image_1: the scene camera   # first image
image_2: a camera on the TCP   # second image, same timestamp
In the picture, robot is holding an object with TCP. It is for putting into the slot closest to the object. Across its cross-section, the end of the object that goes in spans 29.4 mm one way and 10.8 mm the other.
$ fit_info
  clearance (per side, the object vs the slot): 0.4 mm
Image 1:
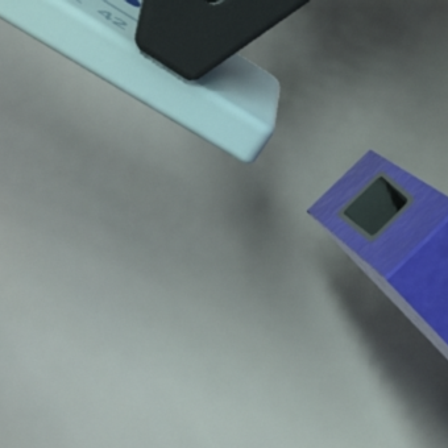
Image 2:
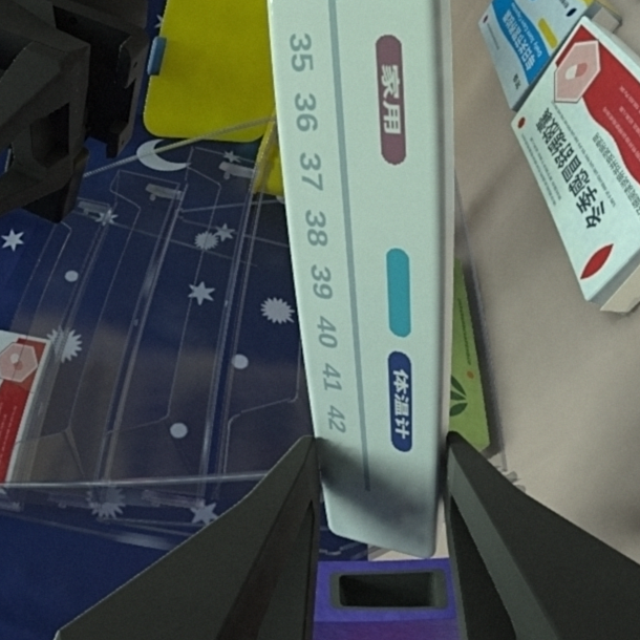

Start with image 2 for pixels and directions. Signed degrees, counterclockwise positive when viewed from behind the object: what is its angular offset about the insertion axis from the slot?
-19
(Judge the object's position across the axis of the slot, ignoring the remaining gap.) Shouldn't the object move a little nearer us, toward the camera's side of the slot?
Yes
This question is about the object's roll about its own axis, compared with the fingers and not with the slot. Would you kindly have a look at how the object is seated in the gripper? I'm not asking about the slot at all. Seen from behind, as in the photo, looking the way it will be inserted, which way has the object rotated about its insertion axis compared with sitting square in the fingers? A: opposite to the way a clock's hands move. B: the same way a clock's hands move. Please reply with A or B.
B
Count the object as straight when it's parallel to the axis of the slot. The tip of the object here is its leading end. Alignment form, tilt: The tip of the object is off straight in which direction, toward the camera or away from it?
The tip is off straight by 15° toward the camera.
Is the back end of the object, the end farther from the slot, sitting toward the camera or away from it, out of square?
Away from it
